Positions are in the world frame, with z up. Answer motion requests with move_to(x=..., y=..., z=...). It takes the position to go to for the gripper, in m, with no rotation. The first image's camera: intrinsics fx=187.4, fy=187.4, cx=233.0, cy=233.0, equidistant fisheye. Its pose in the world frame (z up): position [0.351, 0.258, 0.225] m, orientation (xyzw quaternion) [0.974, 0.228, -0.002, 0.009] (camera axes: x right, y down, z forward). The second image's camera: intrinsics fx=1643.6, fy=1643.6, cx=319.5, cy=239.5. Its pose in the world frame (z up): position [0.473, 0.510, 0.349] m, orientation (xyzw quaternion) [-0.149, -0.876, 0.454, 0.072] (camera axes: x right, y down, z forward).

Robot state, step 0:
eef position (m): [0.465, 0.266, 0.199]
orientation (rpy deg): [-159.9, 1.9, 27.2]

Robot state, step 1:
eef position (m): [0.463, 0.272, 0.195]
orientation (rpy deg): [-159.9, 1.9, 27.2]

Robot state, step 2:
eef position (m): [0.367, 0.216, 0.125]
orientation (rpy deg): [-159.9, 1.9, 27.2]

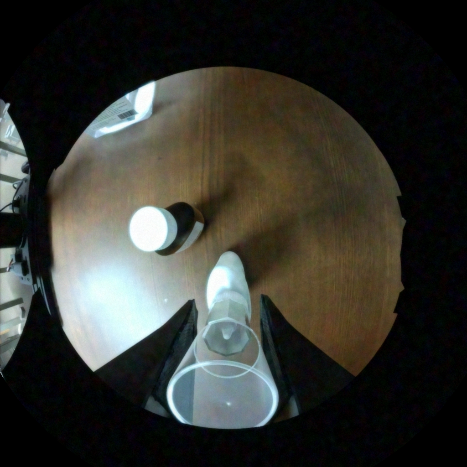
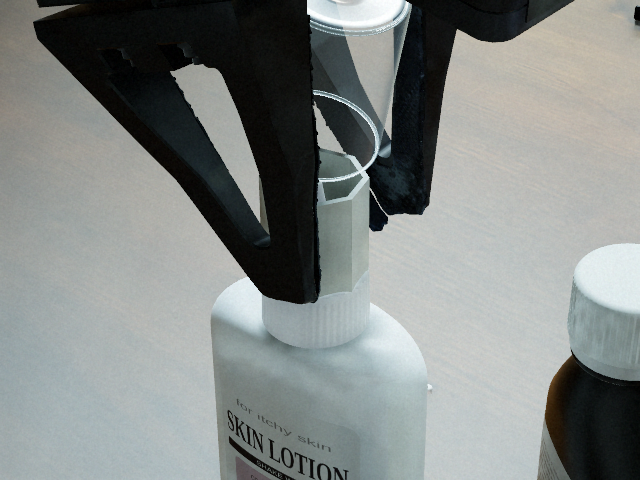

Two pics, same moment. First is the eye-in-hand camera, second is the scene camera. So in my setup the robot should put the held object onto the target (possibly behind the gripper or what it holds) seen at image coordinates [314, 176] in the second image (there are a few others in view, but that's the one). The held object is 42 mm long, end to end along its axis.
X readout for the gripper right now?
0.367 m

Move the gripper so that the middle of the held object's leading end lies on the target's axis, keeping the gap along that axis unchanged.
move_to(x=0.367, y=0.215, z=0.125)
